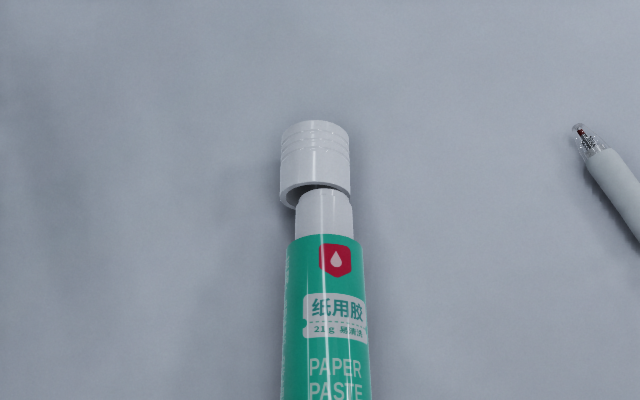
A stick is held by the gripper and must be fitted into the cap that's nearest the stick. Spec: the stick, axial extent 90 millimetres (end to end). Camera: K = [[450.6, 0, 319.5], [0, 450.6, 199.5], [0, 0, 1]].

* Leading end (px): (323,202)
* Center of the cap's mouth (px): (315,198)
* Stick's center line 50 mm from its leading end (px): (325,348)
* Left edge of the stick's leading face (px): (298,202)
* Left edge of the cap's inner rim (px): (285,198)
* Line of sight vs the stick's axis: 57°
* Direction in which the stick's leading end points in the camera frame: [-0.01, -0.84, 0.54]
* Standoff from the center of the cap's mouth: 2.5 mm
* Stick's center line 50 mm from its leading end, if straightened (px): (324,352)
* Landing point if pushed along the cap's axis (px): (323,195)
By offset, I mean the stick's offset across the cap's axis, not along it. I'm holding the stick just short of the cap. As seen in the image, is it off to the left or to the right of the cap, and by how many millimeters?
To the right, 3.1 mm
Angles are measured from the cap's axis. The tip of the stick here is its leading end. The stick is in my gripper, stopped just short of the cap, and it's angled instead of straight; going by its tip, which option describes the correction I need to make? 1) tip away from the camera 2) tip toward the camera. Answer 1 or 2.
2
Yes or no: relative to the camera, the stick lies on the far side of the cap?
No
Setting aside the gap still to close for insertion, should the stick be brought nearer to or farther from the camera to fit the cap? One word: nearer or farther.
farther
